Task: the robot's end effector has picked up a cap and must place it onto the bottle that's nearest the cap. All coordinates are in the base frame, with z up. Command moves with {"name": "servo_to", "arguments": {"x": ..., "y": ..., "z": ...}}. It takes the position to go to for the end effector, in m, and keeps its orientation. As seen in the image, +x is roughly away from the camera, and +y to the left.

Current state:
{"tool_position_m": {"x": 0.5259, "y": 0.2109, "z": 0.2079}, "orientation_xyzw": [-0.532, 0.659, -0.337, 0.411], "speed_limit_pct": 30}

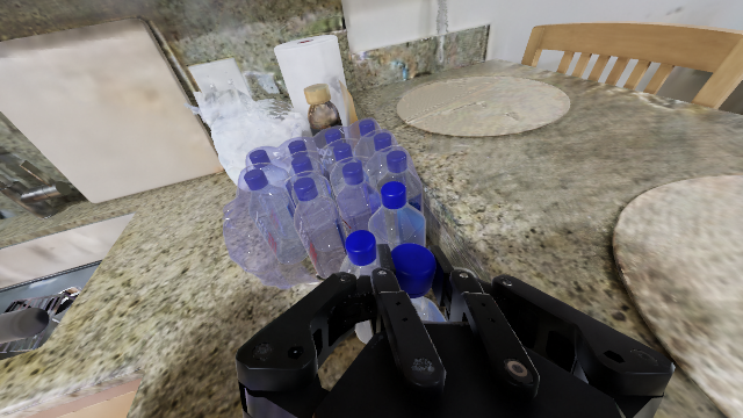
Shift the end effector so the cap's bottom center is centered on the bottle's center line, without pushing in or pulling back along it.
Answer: {"name": "servo_to", "arguments": {"x": 0.5228, "y": 0.2120, "z": 0.2079}}

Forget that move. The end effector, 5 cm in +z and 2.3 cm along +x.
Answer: {"name": "servo_to", "arguments": {"x": 0.5489, "y": 0.2109, "z": 0.2579}}
